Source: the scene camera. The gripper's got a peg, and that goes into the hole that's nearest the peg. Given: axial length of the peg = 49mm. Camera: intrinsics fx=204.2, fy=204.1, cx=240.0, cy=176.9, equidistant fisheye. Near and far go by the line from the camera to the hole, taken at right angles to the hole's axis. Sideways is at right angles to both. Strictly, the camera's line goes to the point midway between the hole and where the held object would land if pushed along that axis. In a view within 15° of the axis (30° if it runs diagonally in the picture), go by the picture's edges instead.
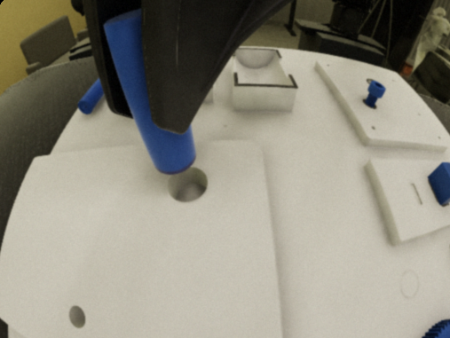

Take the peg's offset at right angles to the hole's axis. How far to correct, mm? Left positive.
-1.2 mm
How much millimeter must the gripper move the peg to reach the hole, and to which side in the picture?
1.2 mm to the right
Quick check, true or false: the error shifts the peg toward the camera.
False
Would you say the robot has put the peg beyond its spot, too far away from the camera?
Yes
